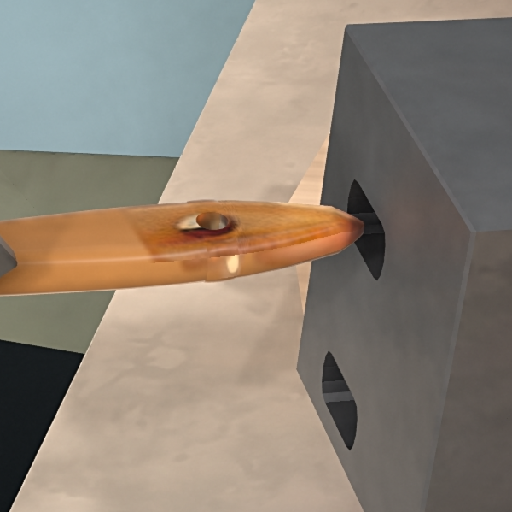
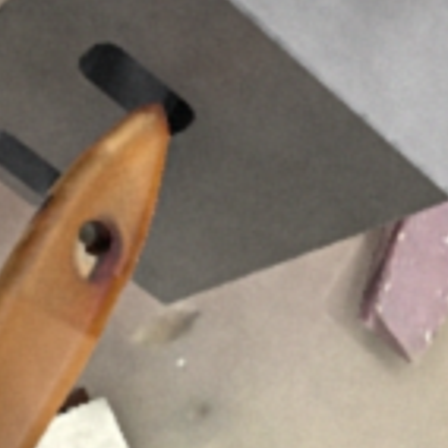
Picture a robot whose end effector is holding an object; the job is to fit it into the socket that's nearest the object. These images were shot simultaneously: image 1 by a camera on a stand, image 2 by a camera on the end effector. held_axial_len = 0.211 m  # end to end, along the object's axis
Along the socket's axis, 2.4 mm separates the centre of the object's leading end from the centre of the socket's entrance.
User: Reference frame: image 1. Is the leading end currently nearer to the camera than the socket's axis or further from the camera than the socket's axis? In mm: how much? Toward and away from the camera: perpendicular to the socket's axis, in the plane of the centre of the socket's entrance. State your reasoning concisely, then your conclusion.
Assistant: Image 1: leading end at (362, 227), socket at (365, 229)
Image 2: leading end at (156, 106), socket at (136, 90)
Let g be the gap along the axis, d the offset away from image 1's camera, and s the offset downward in image 1
s ≈ -0.5 mm
In image 1 it looks 0.6 mm out along the axis: 0.95 g + 0.32 d = 0.6
In image 2 it looks 4.7 mm across the axis (right is positive): -0.96 d + 0.3 s = 4.7
Solving: g = 2.3 mm, d = -5.1 mm
Answer: 5.1 mm nearer
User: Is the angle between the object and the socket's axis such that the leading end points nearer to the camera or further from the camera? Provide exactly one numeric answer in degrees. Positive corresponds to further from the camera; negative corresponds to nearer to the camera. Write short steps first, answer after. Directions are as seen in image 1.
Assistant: If it were straight, the object would be seen about 71° from end-on
It's seen about 72° from end-on
Its tail end leans 72 - 71 = 1° further from the camera, so its leading end points nearer to the camera
Answer: -1
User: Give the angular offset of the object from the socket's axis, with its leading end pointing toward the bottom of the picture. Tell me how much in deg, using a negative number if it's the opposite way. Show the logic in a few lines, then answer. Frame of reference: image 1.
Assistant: Leading end at (362, 227)
50 mm back along its center line: (123, 247)
If it were straight, that would be at (123, 242)
The difference has a component of 5.2 px toward the bottom of the picture
At about 5.04 px/mm, that's 5.2 / 5.04 = 1.0 mm
Its tail end leans asin(1.0 / 50) = 1° that way, so its leading end points toward the top of the picture
Answer: -1
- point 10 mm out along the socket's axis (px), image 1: (319, 232)
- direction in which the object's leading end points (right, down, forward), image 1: [0.97, -0.08, 0.21]
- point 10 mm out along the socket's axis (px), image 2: (114, 131)
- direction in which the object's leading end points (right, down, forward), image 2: [0.45, -0.83, 0.35]
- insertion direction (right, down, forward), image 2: [0.43, -0.82, 0.37]
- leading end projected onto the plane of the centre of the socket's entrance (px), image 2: (161, 97)
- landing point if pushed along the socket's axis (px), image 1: (373, 226)
